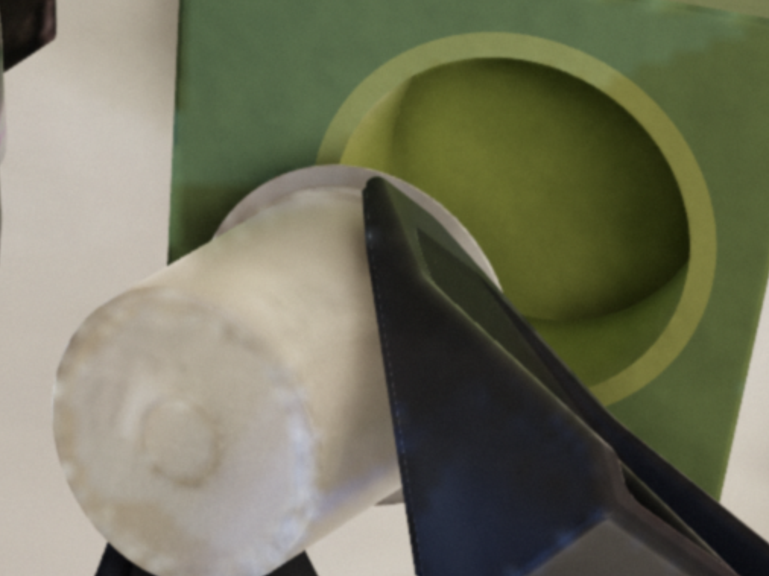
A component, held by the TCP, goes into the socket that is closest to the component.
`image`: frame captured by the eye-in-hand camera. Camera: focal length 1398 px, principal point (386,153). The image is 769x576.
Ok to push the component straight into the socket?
No. Swing the component's rear end 6 deg right and 9 deg toward the bottom of the picture, pivoting on its leading end. Shift the component 20.6 mm right and 15.7 mm toward the top of the picture. Then push it straight in.
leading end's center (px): (348,336)
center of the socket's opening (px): (503,233)
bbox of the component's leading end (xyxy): [197, 165, 514, 503]
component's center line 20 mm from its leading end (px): (281,377)
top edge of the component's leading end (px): (358,164)
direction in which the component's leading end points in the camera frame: [0.41, -0.15, 0.90]
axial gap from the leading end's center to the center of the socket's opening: 8.2 mm
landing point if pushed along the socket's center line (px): (367,313)
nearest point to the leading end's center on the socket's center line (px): (488,255)
